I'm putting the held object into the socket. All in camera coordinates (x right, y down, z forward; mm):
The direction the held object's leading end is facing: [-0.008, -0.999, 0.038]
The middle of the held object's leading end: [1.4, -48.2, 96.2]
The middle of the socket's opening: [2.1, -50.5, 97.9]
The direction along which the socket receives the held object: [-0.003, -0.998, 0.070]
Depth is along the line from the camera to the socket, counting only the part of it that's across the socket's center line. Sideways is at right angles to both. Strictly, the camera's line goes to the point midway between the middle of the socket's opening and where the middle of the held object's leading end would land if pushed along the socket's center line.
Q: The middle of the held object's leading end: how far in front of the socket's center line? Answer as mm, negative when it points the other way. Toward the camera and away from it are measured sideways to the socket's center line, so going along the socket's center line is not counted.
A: 1.5

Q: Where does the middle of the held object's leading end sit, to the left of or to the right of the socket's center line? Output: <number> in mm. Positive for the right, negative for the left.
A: -0.6

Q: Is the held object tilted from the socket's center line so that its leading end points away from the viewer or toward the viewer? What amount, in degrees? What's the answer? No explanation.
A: Toward, 1.8°

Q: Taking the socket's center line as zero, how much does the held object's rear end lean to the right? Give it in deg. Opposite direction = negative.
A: 0.3
